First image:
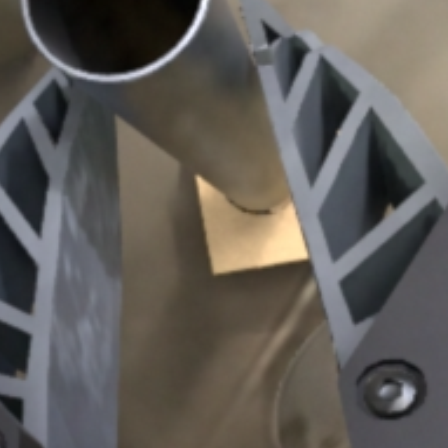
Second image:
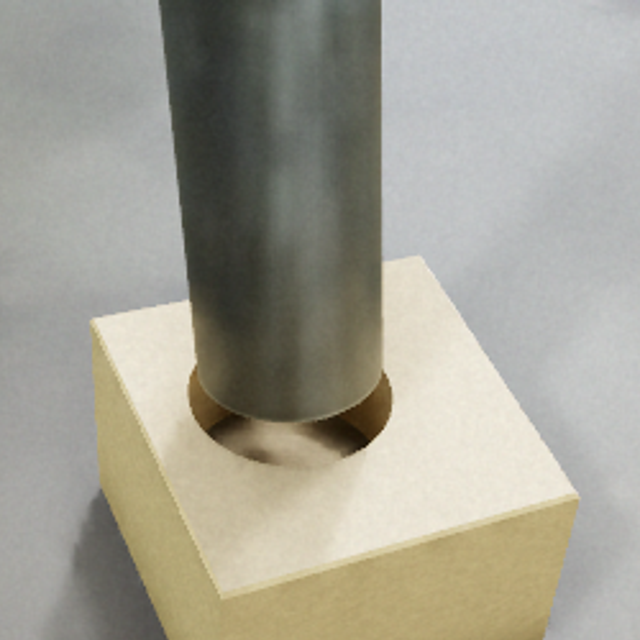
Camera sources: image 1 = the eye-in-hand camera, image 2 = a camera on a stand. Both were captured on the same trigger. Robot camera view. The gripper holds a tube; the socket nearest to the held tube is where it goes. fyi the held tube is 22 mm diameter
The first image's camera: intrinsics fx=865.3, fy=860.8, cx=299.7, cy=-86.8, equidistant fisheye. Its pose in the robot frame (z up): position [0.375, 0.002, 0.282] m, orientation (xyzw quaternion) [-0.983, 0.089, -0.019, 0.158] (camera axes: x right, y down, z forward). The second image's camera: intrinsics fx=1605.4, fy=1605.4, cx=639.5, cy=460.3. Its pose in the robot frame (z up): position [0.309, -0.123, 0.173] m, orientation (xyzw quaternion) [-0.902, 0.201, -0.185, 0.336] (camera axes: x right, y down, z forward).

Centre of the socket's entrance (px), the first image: [260, 173]
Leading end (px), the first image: [258, 172]
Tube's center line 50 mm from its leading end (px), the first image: [236, 144]
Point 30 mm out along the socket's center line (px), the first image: [256, 171]
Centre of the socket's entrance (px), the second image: [291, 393]
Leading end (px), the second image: [291, 365]
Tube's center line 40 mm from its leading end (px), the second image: [274, 64]
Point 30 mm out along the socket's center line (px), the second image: [304, 198]
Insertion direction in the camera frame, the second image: [-0.20, 0.68, 0.71]
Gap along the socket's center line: 5 mm
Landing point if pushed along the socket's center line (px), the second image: [289, 392]
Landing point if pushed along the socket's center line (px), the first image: [259, 172]
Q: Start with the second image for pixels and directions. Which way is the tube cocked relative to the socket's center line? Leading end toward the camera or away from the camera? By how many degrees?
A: Toward, 5°
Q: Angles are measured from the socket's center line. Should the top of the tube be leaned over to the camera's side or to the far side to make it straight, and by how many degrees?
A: To the camera's side, 5 degrees.
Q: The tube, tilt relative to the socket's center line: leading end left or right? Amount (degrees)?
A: Right, 5°
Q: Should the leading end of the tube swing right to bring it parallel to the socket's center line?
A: No
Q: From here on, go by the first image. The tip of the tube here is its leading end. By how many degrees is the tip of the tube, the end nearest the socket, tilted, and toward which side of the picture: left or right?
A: 4° to the right
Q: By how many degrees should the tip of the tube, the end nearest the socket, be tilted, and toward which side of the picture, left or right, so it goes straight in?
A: 4° to the left
